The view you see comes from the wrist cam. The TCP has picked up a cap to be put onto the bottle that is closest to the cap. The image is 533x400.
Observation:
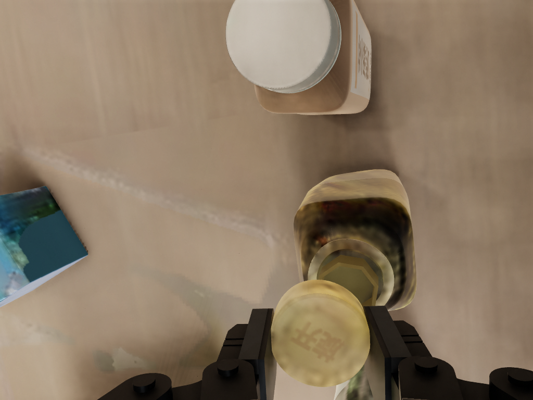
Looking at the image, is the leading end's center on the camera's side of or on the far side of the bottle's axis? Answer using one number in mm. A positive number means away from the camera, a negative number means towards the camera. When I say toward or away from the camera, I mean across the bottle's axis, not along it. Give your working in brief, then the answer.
Leading end at (319, 323), bottle at (346, 292)
Gap along the axis ≈ 34.9 mm
Pushed straight on, it lands at (330, 285)
Its miss has a component of 2.0 px towards the camera
Scale that way ≈ 2.39 px/mm
Offset = 2.0 / 2.39 = 0.8 mm
Final answer: -0.8

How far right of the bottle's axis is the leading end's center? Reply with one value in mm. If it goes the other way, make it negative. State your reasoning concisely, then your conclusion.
Leading end at (319, 323), bottle at (346, 292)
Gap along the axis ≈ 34.9 mm
Pushed straight on, it lands at (330, 285)
Its miss has a component of 17.7 px left
Scale that way ≈ 2.58 px/mm
Offset = 17.7 / 2.58 = 6.9 mm
Final answer: -6.9

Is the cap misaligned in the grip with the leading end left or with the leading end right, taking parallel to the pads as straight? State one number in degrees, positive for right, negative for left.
-1

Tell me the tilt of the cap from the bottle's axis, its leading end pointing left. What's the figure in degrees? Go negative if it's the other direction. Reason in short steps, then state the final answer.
Leading end at (319, 323)
10 mm back along its center line: (321, 334)
If it were straight, that would be at (315, 337)
The difference has a component of 5.1 px right
At about 3.36 px/mm, that's 5.1 / 3.36 = 1.5 mm
Its rear end leans asin(1.5 / 10) = 9° that way, so its leading end points left
Final answer: 9

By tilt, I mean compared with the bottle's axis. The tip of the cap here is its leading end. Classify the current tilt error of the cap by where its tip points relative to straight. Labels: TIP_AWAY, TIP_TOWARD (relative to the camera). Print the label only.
TIP_AWAY

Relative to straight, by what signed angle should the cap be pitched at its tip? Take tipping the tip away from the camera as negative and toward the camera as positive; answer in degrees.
+8°
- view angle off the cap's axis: 19°
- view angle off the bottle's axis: 21°
